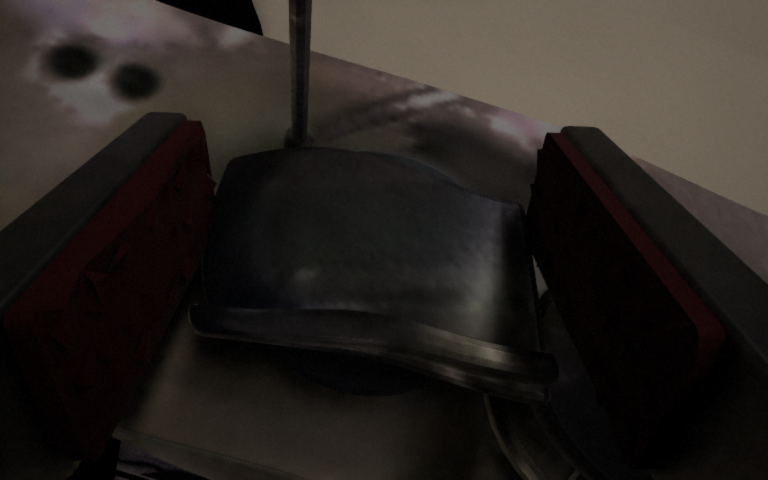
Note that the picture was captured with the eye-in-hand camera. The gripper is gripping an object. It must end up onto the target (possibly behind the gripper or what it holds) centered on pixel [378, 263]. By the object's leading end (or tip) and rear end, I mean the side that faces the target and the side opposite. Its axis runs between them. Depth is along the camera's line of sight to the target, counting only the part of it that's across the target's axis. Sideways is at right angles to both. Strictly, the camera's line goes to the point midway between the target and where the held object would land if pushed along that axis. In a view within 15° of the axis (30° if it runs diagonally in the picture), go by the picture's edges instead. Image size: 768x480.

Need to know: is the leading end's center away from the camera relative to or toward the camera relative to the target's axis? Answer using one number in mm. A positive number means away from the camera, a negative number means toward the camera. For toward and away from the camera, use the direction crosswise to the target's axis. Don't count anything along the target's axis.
-0.5
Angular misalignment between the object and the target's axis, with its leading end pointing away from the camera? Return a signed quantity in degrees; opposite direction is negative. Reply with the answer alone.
-5.2
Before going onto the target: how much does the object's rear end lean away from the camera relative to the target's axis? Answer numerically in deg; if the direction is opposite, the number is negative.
+5.2
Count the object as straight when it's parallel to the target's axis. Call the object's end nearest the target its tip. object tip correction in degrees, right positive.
-9.8
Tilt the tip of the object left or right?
Left
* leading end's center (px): (377, 256)
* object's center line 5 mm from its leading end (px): (378, 242)
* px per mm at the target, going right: 6.5
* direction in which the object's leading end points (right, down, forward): [-0.03, 0.43, 0.90]
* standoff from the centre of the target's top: 4.8 mm
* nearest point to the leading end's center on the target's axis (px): (382, 255)
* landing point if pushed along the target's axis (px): (373, 264)
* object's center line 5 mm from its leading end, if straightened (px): (382, 247)
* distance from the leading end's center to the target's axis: 0.8 mm
